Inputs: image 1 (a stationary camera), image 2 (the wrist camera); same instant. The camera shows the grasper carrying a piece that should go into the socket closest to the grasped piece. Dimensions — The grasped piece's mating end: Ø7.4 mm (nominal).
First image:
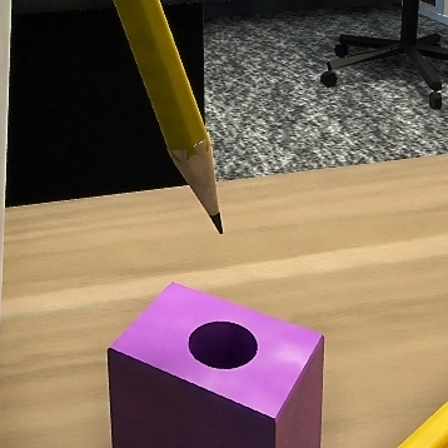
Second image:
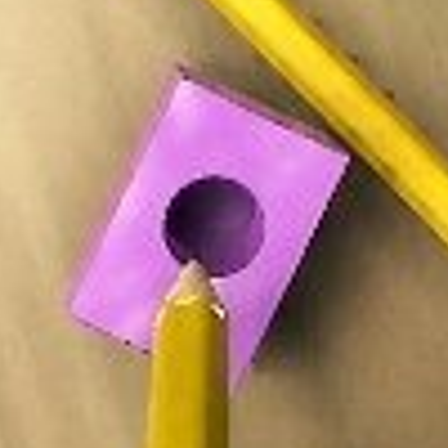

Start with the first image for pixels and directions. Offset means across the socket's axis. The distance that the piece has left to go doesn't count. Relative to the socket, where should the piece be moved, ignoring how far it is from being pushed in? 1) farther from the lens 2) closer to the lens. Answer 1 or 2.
2

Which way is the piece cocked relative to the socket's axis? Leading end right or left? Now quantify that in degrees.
18.3° right

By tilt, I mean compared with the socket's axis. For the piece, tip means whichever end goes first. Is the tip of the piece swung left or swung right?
It's swung right.

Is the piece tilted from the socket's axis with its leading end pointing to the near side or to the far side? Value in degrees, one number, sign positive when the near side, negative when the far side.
3.2
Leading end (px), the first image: (221, 233)
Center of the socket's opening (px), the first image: (222, 344)
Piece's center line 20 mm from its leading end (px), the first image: (182, 126)
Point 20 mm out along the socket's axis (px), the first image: (222, 240)
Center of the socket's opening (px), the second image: (214, 227)
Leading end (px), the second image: (195, 252)
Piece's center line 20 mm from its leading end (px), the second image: (191, 344)
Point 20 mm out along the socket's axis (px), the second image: (221, 251)
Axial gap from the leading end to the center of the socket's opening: 20 mm
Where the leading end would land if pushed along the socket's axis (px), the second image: (190, 228)
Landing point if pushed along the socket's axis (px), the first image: (222, 333)
